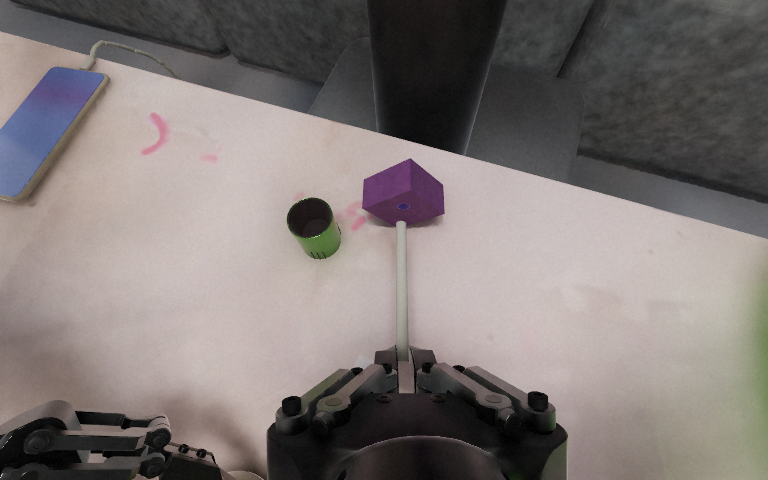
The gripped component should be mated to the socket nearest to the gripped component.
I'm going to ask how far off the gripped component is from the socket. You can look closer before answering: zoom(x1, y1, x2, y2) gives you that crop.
zoom(340, 170, 440, 270)
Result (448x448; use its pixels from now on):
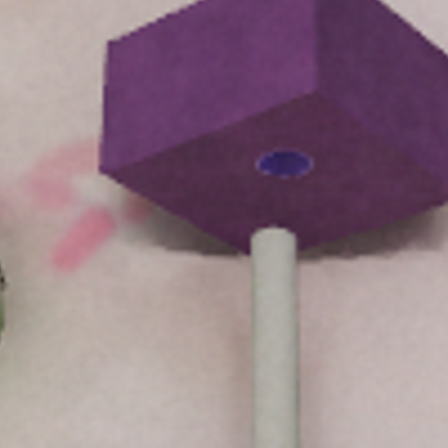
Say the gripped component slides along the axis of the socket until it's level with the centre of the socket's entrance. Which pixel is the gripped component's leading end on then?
(274, 172)
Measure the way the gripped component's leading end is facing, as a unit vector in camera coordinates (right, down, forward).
[0.02, -0.84, 0.54]
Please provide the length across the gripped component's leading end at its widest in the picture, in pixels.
46
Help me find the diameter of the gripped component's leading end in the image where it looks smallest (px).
27
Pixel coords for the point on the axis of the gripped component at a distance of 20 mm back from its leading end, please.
(274, 338)
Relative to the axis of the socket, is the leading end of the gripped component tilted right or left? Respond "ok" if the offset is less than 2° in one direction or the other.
ok
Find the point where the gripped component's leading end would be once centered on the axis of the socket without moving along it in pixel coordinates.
(284, 231)
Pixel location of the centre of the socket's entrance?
(284, 163)
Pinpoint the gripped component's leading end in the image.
(273, 239)
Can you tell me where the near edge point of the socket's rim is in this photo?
(285, 151)
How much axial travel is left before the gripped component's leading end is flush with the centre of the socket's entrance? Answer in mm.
12.9 mm
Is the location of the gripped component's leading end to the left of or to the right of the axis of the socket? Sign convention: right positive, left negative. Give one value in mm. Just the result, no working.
-1.9
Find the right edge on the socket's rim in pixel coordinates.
(310, 163)
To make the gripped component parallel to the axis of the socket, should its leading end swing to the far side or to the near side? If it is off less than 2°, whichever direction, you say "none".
near side
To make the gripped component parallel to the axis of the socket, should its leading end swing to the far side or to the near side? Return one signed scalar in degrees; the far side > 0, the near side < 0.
-9
